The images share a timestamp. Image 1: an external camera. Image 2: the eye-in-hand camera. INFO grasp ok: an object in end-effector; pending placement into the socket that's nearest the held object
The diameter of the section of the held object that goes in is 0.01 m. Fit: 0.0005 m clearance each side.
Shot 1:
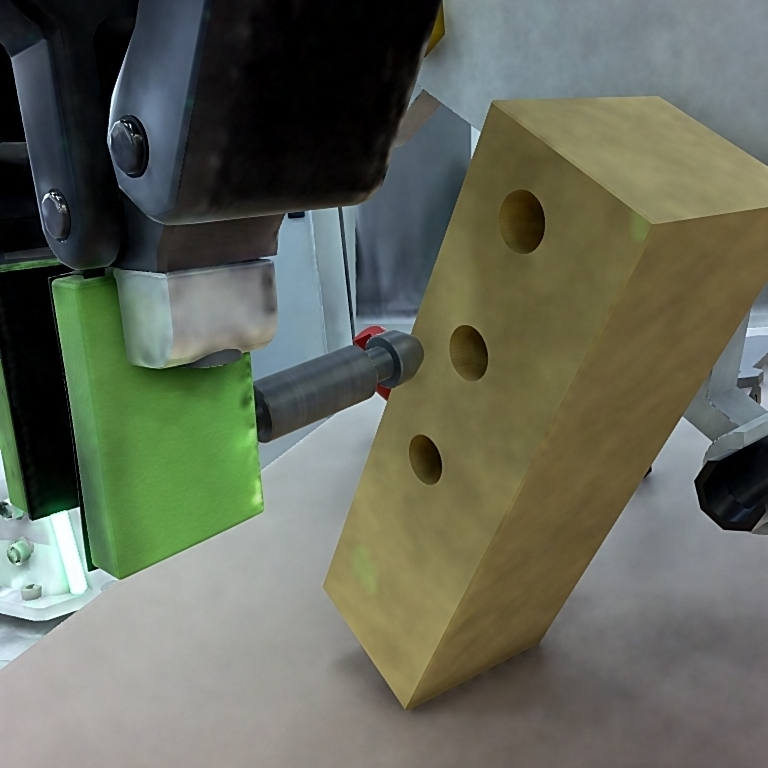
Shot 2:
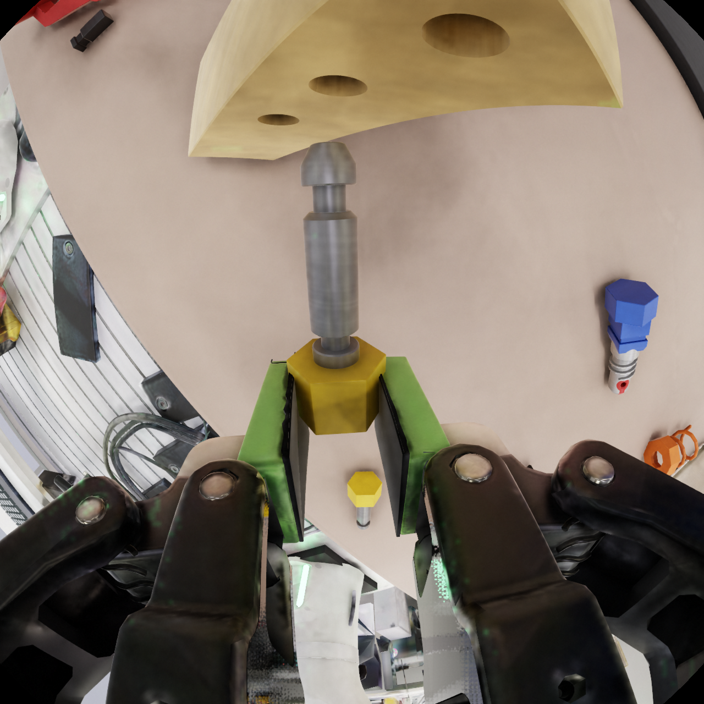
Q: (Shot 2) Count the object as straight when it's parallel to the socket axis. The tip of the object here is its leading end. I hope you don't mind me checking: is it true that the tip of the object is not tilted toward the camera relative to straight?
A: No
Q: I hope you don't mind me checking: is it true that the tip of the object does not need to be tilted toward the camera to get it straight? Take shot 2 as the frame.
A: Yes
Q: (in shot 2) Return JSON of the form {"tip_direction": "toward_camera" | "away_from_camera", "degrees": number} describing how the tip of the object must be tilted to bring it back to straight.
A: {"tip_direction": "away_from_camera", "degrees": 5}
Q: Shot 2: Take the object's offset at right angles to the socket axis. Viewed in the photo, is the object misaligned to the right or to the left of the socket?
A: Left
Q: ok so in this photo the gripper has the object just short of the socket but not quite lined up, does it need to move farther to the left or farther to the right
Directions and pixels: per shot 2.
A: farther to the right
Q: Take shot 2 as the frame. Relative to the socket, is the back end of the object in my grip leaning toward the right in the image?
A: Yes
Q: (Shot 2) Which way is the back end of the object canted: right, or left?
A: It's canted right.
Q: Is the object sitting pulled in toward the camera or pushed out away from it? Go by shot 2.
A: Pulled in toward the camera, 2.8 mm.
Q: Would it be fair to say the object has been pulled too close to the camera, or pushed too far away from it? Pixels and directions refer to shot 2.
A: pulled
